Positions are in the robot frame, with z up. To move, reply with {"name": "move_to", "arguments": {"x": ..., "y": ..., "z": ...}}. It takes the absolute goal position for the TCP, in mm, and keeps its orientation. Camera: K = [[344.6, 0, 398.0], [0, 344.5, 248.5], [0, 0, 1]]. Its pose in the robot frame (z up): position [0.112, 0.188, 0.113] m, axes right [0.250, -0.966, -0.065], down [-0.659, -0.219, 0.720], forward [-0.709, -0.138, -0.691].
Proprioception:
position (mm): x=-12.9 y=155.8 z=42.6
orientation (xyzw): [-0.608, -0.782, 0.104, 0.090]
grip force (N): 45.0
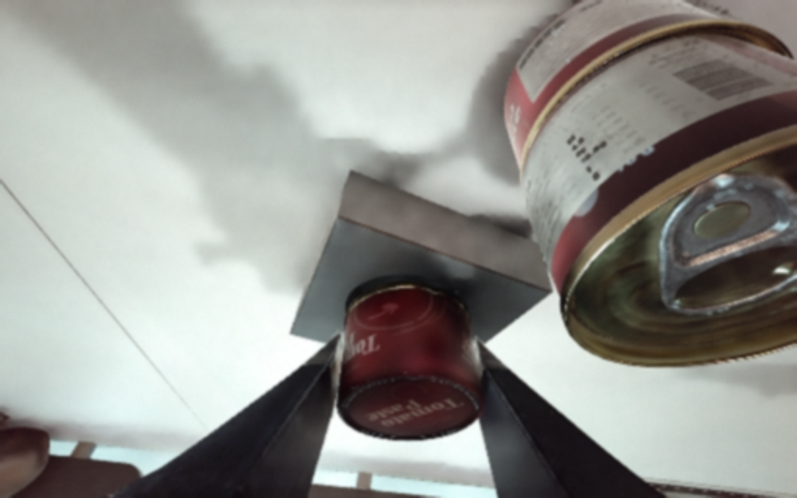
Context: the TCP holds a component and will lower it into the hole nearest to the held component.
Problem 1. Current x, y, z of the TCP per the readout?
x=-12.9 y=155.8 z=42.6

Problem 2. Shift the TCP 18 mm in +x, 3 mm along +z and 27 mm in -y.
{"name": "move_to", "arguments": {"x": 5.1, "y": 128.8, "z": 45.6}}

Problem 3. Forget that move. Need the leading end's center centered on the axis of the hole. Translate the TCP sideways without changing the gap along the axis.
{"name": "move_to", "arguments": {"x": -13.0, "y": 156.3, "z": 42.6}}
